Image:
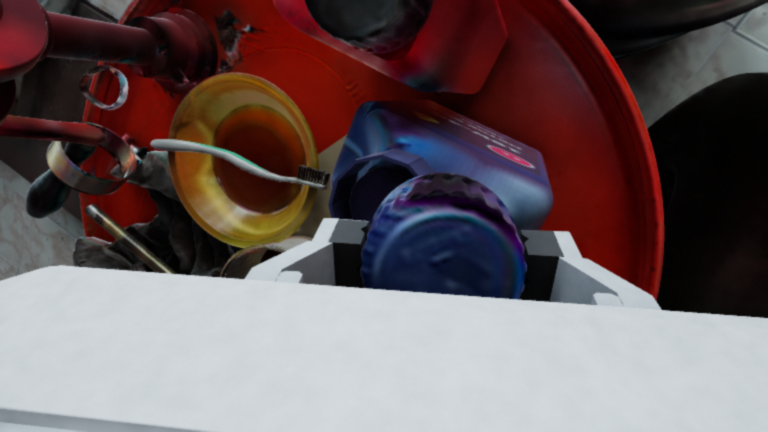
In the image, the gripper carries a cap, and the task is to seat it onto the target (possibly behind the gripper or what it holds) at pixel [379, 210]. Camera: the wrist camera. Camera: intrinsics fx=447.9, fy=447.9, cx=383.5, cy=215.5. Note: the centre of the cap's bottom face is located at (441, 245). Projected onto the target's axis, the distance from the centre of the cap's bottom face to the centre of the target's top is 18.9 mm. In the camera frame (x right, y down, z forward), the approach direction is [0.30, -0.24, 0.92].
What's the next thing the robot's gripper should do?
Swing the cap's rear end 11° left, pivoting on its leading end. Shift the cap 27 mm left and 5 mm up in the image. Then push it straight on.
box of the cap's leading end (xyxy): [368, 172, 516, 313]
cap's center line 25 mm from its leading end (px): (441, 271)
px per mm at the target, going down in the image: 2.5
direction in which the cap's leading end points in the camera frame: [0.12, -0.23, 0.97]
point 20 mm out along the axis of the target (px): (361, 223)
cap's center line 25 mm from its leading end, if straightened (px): (425, 272)
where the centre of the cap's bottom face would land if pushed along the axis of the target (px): (450, 230)
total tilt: 11°
